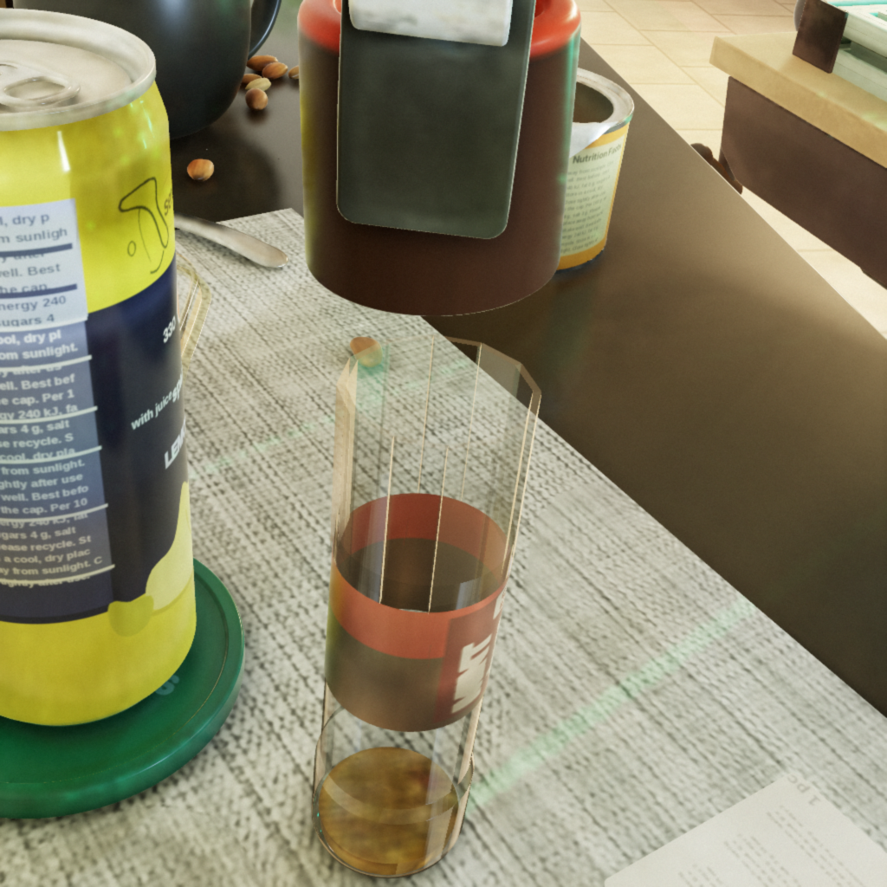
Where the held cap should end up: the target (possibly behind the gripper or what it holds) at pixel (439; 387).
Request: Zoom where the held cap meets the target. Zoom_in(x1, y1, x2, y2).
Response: zoom_in(200, 90, 620, 510)
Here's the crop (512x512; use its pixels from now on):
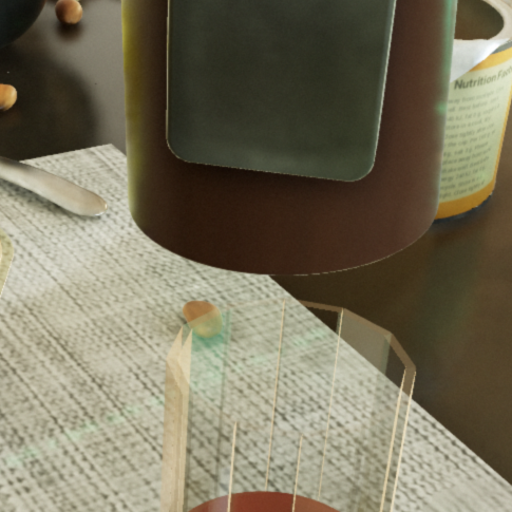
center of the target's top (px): [291, 362]
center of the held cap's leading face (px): [283, 198]
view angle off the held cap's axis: 62 degrees
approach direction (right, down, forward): [-0.09, 0.80, 0.59]
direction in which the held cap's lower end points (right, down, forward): [-0.01, 0.80, 0.60]
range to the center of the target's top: 18.6 cm
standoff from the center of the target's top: 21.7 mm
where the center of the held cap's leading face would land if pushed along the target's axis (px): [270, 342]

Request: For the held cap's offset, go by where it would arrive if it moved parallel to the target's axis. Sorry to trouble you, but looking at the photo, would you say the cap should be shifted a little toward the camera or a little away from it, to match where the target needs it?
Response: toward

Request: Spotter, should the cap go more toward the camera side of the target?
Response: Yes

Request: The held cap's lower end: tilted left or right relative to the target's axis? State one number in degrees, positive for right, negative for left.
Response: 4

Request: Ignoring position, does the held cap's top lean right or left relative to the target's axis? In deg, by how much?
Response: 4 degrees left

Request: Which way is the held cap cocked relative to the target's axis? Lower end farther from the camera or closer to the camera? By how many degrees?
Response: 1 degree farther
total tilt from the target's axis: 5 degrees
